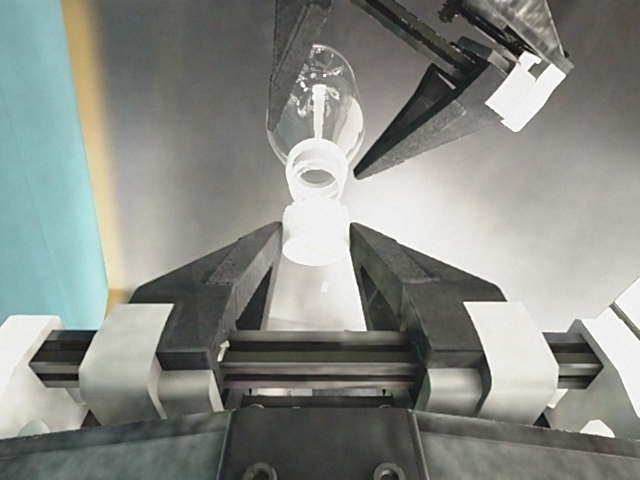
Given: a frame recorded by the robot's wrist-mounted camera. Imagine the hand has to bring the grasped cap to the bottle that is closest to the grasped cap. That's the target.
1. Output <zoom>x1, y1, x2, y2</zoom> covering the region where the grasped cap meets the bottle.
<zoom>240, 130, 400, 290</zoom>
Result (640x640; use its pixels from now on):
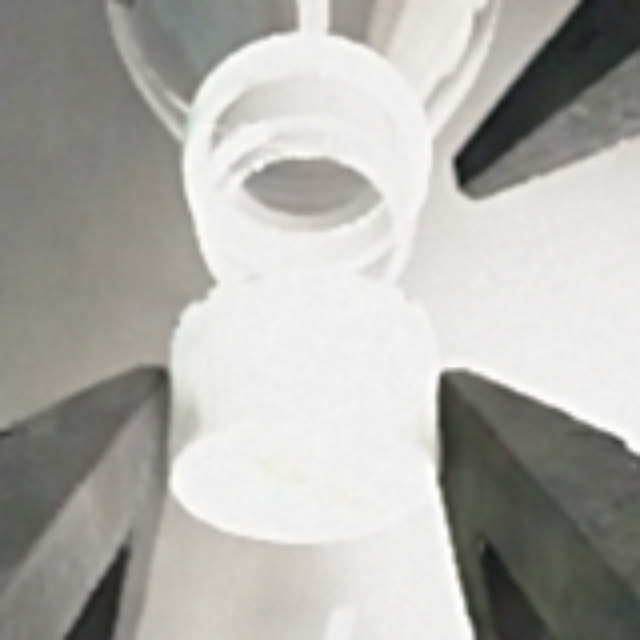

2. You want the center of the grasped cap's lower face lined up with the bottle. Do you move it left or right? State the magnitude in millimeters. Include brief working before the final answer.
Leading end at (303, 345), bottle at (305, 237)
Gap along the axis ≈ 11.1 mm
Pushed straight on, it lands at (303, 294)
Its miss has a component of 3.0 px left
Scale that way ≈ 8.3 px/mm
Offset = 3.0 / 8.3 = 0.4 mm
Final answer: 0.4 mm right

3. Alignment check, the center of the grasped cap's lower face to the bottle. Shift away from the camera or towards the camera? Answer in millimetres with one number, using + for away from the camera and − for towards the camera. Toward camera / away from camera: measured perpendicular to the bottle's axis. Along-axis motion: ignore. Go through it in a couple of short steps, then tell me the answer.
Leading end at (303, 345), bottle at (305, 237)
Gap along the axis ≈ 11.1 mm
Pushed straight on, it lands at (303, 294)
Its miss has a component of 56.9 px away from the camera
Scale that way ≈ 7.18 px/mm
Offset = 56.9 / 7.18 = 7.9 mm
Final answer: -7.9

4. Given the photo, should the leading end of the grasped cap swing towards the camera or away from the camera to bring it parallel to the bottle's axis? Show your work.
If it were straight, the grasped cap would be seen about 34° from end-on
It's seen about 57° from end-on
Its back end leans 57 - 34 = 23° away from the camera, so its leading end points towards the camera
Final answer: away
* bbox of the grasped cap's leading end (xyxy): [172, 267, 434, 411]
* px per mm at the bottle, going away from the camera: 7.4
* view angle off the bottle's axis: 30°
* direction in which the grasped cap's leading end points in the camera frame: [0.00, -0.87, 0.49]
